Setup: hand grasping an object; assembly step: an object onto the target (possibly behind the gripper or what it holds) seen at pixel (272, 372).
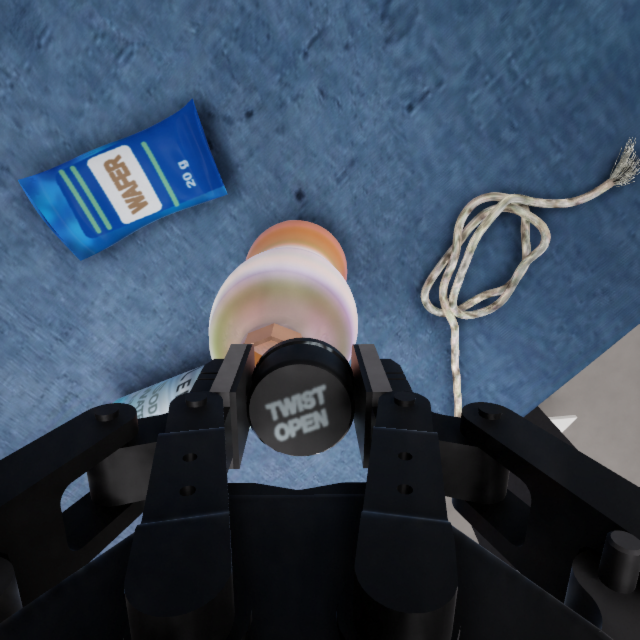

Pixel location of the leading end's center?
[303, 386]
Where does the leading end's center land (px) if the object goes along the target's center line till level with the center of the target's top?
[303, 365]
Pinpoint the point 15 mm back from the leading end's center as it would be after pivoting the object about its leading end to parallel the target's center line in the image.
[302, 409]
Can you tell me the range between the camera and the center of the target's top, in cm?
17.2 cm
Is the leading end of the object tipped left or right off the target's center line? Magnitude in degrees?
0°
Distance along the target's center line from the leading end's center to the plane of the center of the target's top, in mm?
16.2 mm
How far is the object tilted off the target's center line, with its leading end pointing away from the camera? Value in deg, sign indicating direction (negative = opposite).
1
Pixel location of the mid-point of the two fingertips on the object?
[302, 379]
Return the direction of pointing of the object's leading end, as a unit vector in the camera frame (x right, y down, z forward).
[-0.02, -0.30, 0.95]
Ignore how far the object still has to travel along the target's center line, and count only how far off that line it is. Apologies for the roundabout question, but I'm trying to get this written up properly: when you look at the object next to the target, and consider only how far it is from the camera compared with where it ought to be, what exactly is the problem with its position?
It's too close to the camera
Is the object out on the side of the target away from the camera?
No
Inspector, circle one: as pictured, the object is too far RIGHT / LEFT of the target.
Right
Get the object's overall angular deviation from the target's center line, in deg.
1°
